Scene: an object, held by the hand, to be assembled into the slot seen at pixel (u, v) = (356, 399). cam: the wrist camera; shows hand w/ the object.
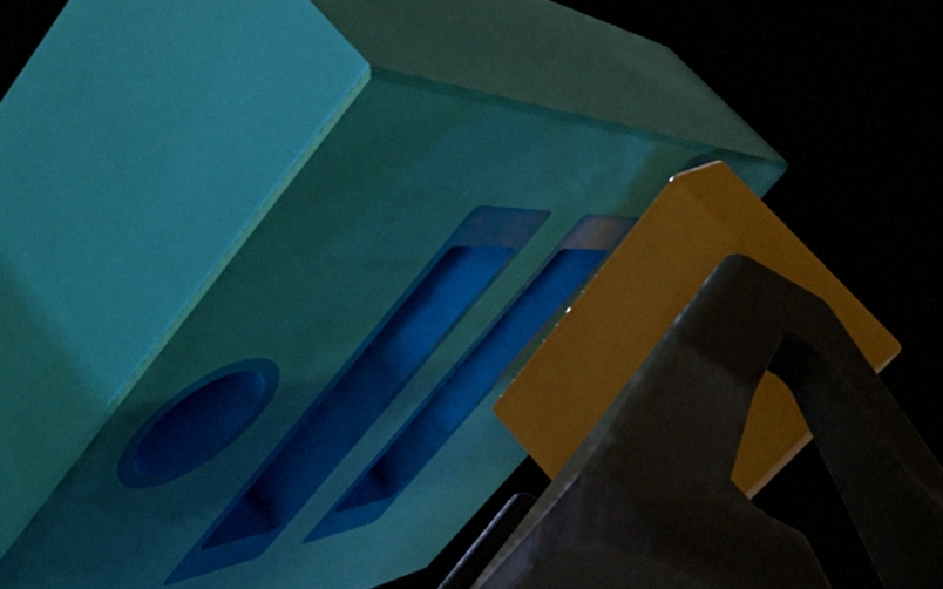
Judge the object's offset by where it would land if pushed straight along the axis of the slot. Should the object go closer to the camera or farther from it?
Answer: Closer
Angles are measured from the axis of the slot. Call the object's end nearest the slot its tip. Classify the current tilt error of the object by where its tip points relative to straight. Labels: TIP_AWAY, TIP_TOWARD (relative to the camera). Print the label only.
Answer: TIP_TOWARD
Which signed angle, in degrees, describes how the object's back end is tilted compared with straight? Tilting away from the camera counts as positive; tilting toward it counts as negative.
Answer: +3°
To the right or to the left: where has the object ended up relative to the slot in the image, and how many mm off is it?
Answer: To the right, 32.5 mm
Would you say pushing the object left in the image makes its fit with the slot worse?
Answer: No
